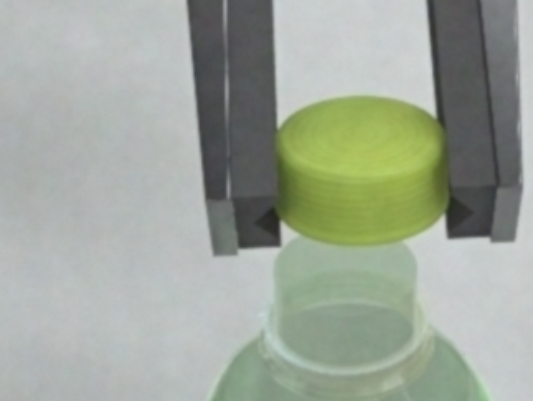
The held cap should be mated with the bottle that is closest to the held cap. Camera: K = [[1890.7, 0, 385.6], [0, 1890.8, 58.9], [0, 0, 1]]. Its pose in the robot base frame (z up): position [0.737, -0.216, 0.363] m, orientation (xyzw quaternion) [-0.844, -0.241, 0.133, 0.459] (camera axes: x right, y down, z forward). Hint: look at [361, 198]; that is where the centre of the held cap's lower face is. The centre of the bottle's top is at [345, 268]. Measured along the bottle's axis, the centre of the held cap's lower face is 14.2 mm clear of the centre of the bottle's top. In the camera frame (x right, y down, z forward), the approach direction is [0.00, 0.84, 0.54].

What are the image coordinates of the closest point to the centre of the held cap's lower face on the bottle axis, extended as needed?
[344, 204]
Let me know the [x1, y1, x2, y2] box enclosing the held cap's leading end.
[273, 153, 449, 246]
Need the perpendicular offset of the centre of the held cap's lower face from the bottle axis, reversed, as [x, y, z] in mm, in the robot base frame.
[-1.5, -3.1, 0.0]
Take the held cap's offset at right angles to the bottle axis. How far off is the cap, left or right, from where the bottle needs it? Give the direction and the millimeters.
3 mm right
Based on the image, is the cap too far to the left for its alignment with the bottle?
No
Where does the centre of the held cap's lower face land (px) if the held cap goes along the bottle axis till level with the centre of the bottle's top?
[362, 262]
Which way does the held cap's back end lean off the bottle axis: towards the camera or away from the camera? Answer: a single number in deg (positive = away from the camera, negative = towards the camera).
5
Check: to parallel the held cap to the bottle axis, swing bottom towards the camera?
no
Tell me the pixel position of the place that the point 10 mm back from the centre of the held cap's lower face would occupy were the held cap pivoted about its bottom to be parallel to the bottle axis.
[360, 151]
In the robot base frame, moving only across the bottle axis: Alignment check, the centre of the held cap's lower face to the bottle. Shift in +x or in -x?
-x
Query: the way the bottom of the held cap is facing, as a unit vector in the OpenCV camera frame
[0.01, 0.89, 0.47]
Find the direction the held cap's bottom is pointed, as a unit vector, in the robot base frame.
[0.06, -0.07, -1.00]
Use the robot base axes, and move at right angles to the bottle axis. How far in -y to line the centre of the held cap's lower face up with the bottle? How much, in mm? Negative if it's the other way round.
3
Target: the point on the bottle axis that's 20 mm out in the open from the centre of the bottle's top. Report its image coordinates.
[343, 177]
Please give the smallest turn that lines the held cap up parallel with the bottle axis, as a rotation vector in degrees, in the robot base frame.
[4, 3, 0]
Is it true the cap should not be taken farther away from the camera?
Yes
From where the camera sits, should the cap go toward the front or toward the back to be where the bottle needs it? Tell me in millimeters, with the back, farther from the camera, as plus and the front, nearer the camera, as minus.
-2 mm
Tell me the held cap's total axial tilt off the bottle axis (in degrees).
5°
